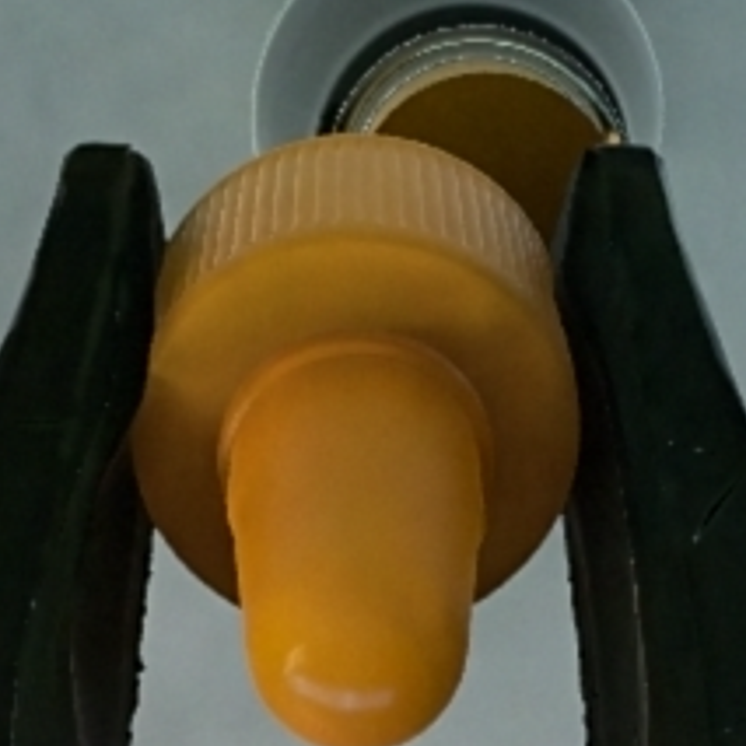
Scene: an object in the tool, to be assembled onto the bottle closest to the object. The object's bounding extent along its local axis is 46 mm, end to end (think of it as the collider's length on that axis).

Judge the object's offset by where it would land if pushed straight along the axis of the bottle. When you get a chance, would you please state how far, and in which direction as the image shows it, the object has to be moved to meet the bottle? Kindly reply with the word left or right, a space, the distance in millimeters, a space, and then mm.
right 11.7 mm
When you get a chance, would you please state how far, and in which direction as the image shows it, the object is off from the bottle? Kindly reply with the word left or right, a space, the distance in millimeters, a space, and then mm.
left 11.7 mm
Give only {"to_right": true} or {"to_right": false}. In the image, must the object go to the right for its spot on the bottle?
{"to_right": true}
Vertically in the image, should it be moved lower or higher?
Higher
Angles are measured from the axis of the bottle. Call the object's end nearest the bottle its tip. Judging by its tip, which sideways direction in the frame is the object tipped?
Left
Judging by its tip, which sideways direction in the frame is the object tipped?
Left
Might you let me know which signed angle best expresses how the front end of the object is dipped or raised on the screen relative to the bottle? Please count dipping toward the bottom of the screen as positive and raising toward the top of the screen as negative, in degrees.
-10°
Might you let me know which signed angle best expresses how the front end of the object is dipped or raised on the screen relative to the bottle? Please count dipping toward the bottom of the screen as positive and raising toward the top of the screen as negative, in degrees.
-10°
